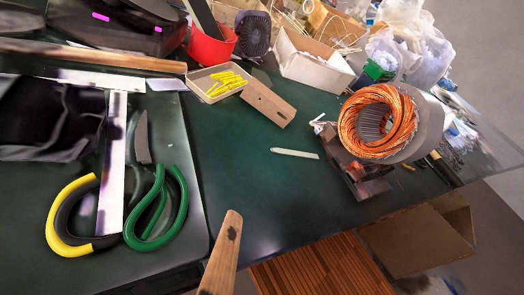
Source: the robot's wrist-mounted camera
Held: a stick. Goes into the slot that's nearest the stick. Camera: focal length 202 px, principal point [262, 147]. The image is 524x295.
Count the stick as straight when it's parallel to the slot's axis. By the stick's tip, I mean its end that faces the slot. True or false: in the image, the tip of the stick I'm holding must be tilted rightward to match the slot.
True

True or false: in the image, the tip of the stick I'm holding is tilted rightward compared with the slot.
False

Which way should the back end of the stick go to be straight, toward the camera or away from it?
Away from the camera, by 28°.

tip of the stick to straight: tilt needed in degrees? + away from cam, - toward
-28°

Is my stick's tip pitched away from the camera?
Yes.
